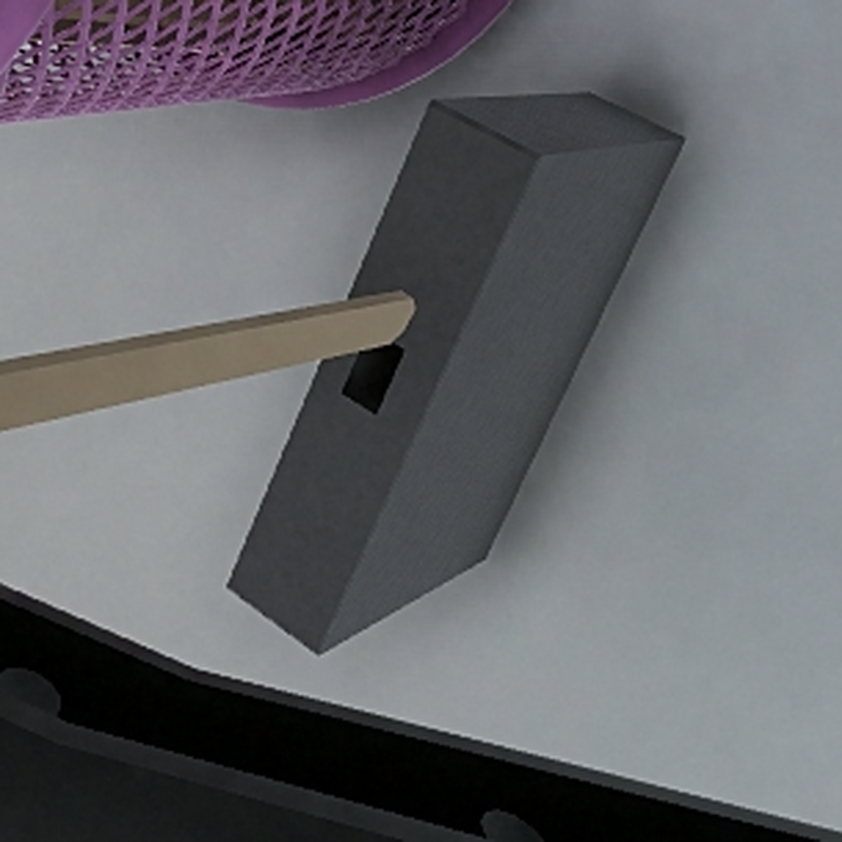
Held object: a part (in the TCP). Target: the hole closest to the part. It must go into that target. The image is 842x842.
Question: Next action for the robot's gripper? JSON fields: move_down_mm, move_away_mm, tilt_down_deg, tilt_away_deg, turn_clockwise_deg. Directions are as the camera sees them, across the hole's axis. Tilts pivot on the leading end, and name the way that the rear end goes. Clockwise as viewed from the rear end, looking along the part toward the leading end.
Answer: {"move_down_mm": 4.2, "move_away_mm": 18.7, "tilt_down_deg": 2, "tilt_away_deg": -1, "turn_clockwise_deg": -4}
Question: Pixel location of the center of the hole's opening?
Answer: [372, 371]
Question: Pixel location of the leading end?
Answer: [403, 315]
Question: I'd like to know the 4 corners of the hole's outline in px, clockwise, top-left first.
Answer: [369, 327], [405, 349], [376, 415], [341, 393]
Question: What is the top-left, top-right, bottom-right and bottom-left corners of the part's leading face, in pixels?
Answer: [409, 289], [421, 297], [397, 342], [386, 334]
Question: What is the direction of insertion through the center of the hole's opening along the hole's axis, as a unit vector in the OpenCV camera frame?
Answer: [0.59, -0.06, 0.81]
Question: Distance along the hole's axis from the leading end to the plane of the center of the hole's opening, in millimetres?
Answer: 24.4 mm
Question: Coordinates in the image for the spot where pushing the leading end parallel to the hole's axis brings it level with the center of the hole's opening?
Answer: [517, 284]
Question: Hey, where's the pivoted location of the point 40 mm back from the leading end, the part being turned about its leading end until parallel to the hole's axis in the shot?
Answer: [129, 390]
